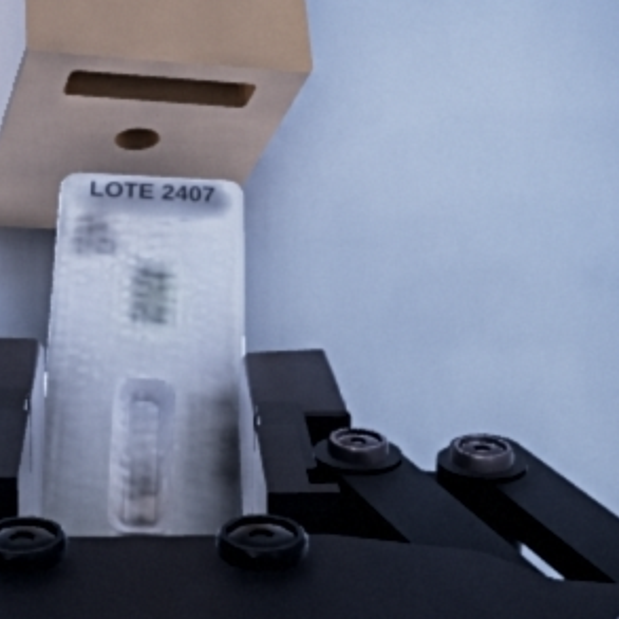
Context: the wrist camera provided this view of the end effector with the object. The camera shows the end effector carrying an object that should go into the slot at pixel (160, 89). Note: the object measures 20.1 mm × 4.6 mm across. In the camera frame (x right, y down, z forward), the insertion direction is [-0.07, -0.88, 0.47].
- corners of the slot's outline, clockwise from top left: (70, 69), (258, 84), (244, 108), (61, 94)
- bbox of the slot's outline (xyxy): [61, 69, 258, 108]
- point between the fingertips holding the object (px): (142, 414)
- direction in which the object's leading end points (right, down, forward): [0.01, -0.79, 0.62]
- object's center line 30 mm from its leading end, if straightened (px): (167, 446)
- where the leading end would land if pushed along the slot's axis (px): (148, 129)
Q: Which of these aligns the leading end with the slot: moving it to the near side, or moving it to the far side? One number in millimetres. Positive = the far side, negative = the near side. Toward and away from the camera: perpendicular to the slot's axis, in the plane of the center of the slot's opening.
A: -8.7
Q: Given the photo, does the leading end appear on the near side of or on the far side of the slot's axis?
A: far side
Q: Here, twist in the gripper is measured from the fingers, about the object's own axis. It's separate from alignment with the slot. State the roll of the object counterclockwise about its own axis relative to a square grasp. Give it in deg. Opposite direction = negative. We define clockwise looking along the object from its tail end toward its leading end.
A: -1
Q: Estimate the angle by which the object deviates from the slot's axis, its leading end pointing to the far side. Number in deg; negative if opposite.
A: 10
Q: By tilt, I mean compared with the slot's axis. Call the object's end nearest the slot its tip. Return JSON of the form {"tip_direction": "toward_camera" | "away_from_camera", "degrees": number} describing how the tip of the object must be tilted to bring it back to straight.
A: {"tip_direction": "toward_camera", "degrees": 10}
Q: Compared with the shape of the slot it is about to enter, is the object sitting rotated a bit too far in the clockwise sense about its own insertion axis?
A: No
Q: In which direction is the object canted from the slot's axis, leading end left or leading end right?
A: right
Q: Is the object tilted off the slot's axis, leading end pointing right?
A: yes
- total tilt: 11°
